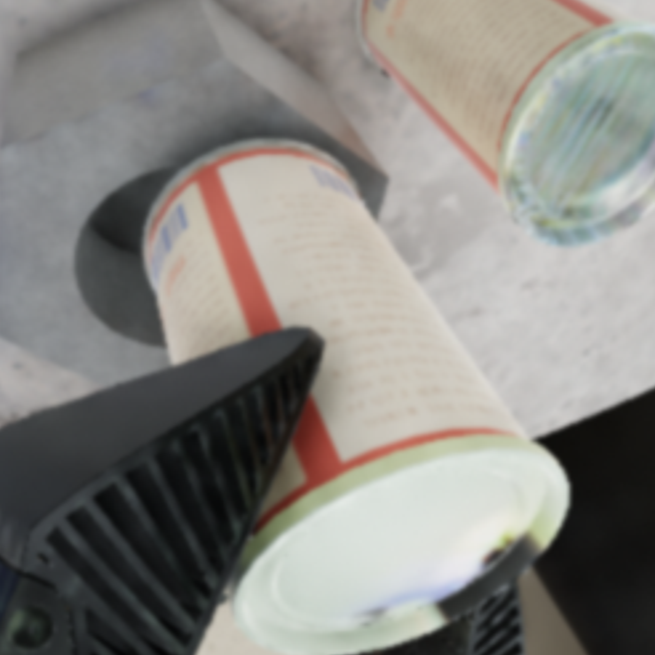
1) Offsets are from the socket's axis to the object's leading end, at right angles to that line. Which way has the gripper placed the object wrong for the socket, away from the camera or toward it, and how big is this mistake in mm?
Toward the camera, 4.4 mm.

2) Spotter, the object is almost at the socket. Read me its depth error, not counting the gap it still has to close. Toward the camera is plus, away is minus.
+4.4 mm

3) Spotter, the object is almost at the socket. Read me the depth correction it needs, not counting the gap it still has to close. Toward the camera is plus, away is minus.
-4.4 mm

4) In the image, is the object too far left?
No

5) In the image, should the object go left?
Yes

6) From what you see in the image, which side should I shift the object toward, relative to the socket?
The left
